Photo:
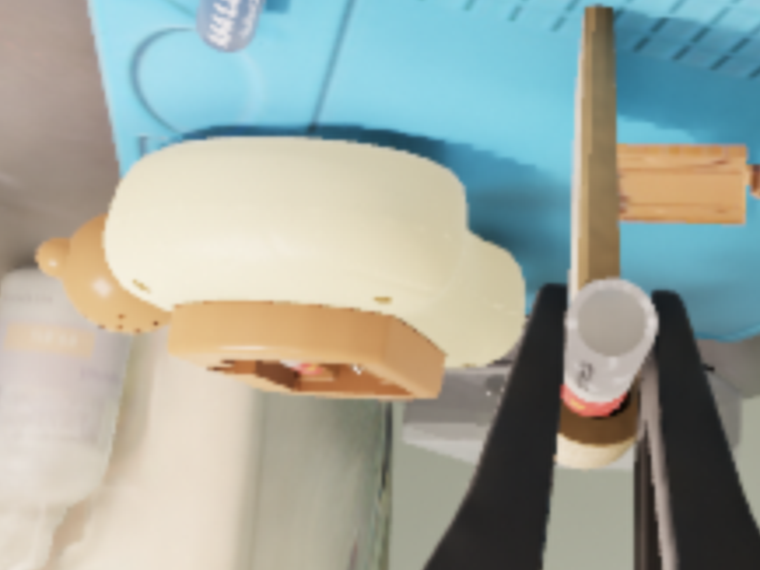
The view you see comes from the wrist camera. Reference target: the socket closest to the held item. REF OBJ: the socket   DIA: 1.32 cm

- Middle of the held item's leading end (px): (592, 383)
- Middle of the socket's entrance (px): (599, 375)
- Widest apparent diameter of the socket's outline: 86 px
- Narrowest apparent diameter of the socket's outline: 84 px
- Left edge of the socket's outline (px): (556, 374)
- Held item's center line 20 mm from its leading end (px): (600, 360)
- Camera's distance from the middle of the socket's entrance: 16.3 cm
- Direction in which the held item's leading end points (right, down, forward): [-0.08, 0.27, 0.96]
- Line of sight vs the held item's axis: 10 degrees
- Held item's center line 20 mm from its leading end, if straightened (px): (600, 361)
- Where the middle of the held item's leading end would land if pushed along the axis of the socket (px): (592, 384)

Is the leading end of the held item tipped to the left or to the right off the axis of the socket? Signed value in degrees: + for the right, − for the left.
0

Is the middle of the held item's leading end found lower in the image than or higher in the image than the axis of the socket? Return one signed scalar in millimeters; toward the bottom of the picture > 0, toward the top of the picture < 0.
1.4

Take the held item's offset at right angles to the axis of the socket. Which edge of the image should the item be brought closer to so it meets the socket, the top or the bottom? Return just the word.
top
